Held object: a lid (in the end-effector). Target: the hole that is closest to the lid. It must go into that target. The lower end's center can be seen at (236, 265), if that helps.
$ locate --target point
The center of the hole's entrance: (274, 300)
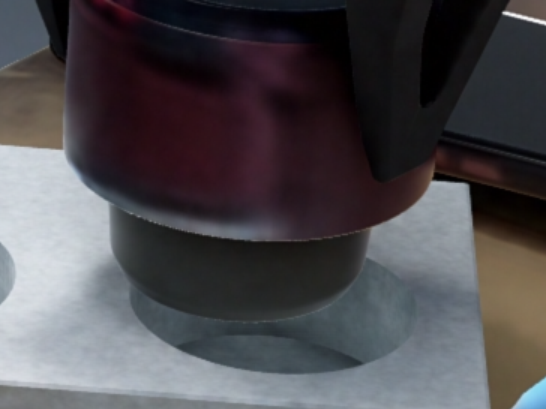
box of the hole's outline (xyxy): [129, 233, 417, 373]
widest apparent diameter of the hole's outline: 289 px
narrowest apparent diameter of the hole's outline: 138 px
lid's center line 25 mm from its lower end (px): (245, 147)
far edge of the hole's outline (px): (279, 234)
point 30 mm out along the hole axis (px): (287, 156)
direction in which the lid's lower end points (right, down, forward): [-0.10, 0.86, 0.50]
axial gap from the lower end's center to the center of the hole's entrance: 3.1 mm
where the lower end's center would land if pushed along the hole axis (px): (235, 280)
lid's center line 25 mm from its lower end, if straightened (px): (246, 146)
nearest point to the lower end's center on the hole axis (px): (275, 286)

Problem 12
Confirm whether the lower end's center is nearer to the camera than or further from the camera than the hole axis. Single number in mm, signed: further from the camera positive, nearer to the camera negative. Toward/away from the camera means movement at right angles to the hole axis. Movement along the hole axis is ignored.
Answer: 6.9

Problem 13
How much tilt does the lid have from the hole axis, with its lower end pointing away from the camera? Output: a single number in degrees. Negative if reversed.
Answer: 1

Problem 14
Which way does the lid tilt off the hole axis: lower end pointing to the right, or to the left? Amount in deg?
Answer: 0°
